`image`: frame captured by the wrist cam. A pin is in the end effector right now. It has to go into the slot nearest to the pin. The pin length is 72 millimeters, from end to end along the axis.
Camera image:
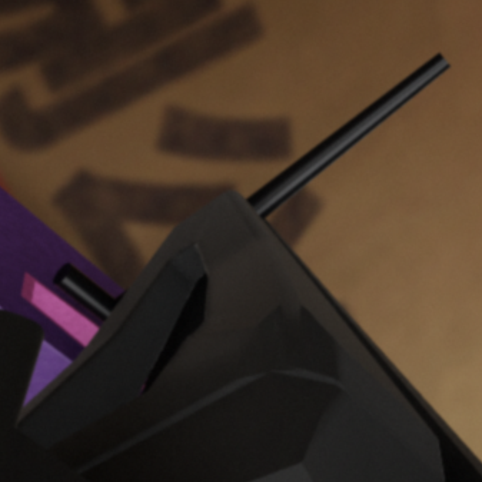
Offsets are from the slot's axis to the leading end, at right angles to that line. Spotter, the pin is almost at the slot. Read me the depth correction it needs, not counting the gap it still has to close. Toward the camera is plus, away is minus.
+2.2 mm
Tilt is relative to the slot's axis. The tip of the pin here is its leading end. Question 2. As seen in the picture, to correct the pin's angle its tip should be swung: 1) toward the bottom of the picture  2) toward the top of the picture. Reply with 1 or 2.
2
